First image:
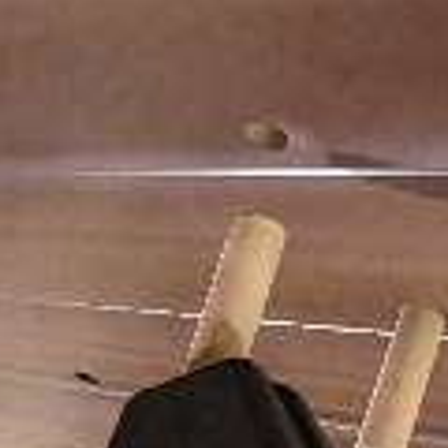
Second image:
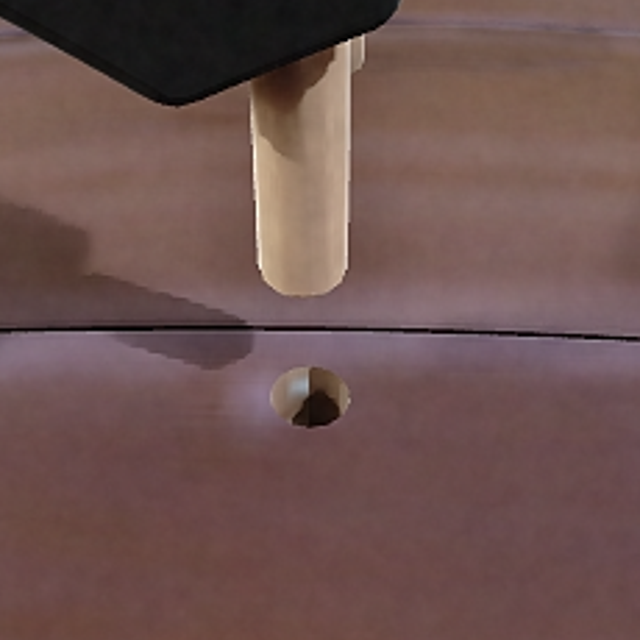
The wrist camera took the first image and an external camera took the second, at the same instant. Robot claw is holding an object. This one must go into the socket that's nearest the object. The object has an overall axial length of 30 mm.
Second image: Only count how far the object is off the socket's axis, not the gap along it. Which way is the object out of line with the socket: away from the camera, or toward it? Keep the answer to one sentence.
It is out of line away from the camera.
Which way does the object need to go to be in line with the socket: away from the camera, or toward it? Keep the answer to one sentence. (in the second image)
It needs to go toward the camera.
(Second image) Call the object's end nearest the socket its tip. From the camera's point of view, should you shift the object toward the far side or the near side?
The near side
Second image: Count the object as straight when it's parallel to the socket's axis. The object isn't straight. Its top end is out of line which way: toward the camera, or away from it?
away
